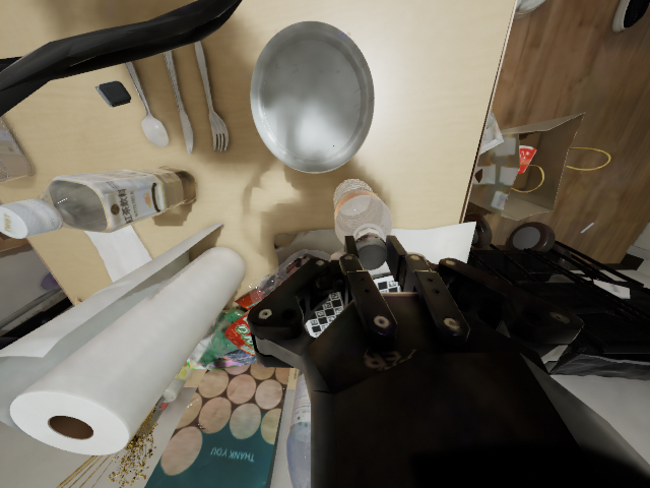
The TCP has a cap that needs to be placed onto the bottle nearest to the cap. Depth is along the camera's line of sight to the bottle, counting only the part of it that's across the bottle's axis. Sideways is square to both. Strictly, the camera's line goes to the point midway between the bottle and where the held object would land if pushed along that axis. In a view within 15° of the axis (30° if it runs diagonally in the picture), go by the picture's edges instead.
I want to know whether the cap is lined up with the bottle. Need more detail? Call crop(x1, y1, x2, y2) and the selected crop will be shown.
crop(310, 190, 420, 300)
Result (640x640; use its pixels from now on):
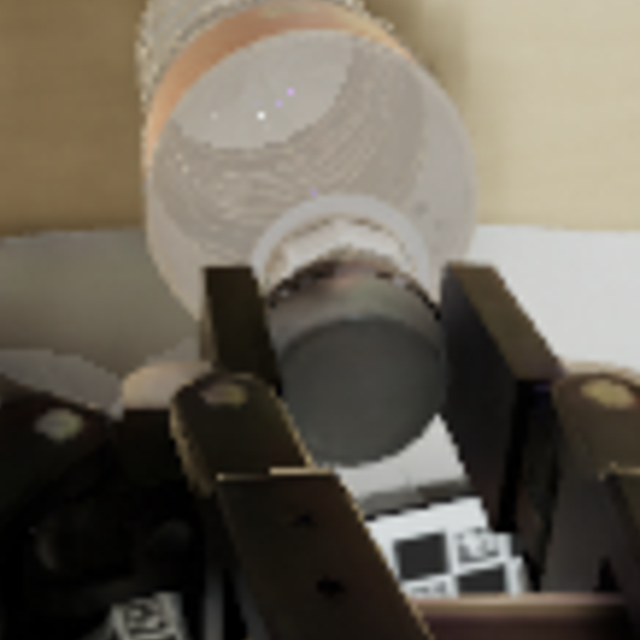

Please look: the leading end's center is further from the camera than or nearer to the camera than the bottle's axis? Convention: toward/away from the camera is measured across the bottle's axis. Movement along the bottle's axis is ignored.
nearer

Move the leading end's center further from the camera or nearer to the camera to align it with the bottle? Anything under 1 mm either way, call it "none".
further

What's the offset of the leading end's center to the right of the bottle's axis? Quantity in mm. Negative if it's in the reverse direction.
-3
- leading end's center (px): (341, 350)
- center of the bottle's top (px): (346, 306)
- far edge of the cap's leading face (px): (372, 429)
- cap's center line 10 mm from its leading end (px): (353, 388)
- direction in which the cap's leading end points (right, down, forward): [0.03, -0.49, 0.87]
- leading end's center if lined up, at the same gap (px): (367, 360)
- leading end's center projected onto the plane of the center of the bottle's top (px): (322, 297)
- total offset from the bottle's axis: 4 mm
